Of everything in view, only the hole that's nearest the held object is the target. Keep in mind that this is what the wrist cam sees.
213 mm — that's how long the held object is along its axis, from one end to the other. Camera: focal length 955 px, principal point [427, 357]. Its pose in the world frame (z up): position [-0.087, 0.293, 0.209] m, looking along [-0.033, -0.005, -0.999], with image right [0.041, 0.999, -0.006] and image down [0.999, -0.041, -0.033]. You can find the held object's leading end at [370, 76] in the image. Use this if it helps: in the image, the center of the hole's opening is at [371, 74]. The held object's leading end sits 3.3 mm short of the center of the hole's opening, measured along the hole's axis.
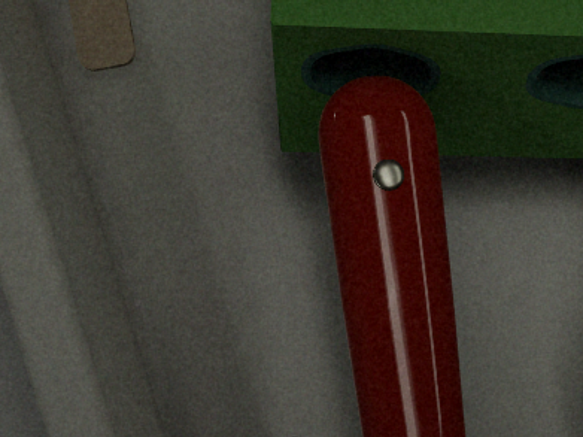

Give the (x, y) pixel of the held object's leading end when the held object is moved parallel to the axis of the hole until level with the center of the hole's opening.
[370, 59]
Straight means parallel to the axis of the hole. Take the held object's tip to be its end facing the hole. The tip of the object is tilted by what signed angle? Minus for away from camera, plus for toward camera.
+20°
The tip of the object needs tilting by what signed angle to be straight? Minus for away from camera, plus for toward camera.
-20°
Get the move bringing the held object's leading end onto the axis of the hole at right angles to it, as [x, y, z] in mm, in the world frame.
[1.2, -0.1, -3.7]
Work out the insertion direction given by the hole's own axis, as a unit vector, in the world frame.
[-0.95, 0.00, -0.31]
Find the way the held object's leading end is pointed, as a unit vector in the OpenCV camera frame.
[-0.12, -0.99, 0.00]
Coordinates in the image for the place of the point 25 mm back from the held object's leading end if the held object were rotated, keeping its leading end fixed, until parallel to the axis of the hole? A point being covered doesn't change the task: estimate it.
[373, 216]
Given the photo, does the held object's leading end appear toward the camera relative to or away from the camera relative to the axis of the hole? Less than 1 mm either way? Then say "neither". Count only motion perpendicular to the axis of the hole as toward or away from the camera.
toward
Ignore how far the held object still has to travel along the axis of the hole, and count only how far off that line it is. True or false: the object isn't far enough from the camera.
True
